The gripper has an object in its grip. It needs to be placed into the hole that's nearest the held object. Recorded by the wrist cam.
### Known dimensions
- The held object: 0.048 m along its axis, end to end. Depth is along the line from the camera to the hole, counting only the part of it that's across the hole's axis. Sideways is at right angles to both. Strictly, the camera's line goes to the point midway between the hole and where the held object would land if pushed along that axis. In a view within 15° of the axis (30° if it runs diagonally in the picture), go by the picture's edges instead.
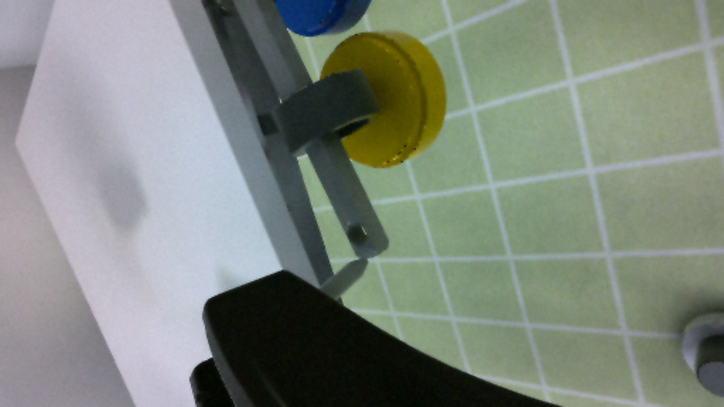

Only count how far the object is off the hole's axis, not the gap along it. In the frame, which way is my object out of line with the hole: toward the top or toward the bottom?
bottom
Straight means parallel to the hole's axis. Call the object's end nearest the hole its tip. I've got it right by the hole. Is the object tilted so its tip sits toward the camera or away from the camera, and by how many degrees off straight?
Tip away from the camera, 3.1°
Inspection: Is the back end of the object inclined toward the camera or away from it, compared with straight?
The back end is inclined 3.1° toward the camera.
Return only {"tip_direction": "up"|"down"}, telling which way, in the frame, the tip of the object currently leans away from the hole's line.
{"tip_direction": "up"}
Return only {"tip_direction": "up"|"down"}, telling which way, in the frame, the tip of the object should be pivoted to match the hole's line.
{"tip_direction": "down"}
